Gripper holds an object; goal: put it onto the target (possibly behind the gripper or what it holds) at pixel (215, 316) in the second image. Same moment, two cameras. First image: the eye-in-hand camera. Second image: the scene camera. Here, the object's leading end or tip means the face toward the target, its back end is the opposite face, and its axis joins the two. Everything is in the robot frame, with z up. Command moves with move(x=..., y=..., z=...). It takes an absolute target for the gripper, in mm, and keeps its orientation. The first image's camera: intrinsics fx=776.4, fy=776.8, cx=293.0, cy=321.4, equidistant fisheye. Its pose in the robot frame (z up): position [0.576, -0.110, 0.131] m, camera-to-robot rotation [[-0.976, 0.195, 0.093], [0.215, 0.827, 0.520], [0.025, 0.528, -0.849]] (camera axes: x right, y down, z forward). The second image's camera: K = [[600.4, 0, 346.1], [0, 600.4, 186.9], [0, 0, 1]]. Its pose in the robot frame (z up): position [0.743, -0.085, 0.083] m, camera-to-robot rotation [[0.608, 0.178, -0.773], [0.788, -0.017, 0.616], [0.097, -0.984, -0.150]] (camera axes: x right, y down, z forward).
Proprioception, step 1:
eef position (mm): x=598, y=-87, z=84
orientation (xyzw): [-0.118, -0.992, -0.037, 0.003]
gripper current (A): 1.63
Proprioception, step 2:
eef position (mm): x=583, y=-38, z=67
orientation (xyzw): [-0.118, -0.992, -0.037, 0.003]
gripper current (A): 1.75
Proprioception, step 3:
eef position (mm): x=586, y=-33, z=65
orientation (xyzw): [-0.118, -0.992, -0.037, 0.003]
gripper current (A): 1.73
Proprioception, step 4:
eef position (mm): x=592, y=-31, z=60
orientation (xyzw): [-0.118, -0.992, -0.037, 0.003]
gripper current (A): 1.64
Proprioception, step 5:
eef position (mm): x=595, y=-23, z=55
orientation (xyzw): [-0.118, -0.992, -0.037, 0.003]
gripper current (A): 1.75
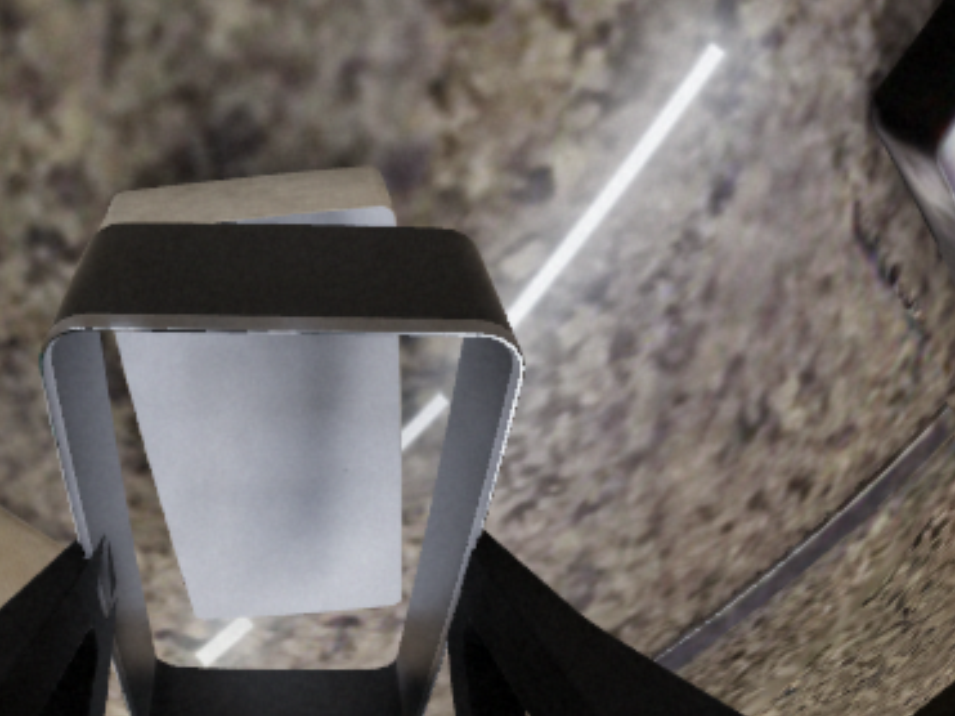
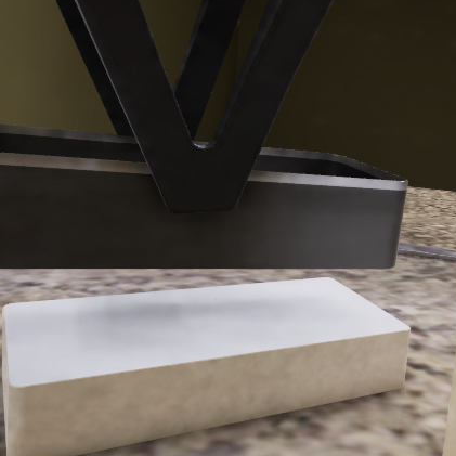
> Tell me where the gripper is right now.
x=595, y=-23, z=55
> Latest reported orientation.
[-0.118, -0.992, -0.037, 0.003]
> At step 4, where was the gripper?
x=592, y=-31, z=60
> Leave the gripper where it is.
move(x=595, y=-23, z=55)
